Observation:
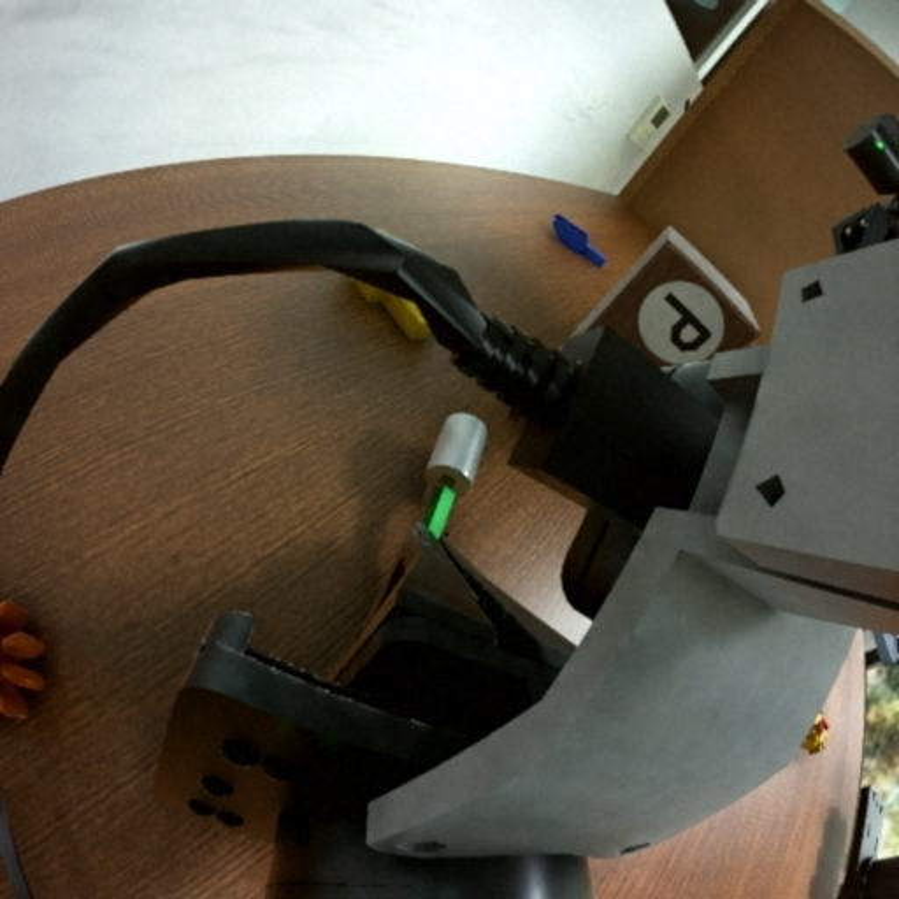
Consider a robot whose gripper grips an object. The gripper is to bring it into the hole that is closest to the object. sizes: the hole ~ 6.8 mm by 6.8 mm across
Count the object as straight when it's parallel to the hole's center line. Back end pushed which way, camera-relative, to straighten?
Toward the camera.
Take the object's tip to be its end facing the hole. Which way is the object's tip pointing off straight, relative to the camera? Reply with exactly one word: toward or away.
toward
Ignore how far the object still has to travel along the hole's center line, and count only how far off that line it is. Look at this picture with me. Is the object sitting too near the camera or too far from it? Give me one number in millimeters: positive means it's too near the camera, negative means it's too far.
-3.3 mm
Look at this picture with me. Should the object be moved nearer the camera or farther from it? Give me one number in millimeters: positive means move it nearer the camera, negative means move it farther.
+3.3 mm
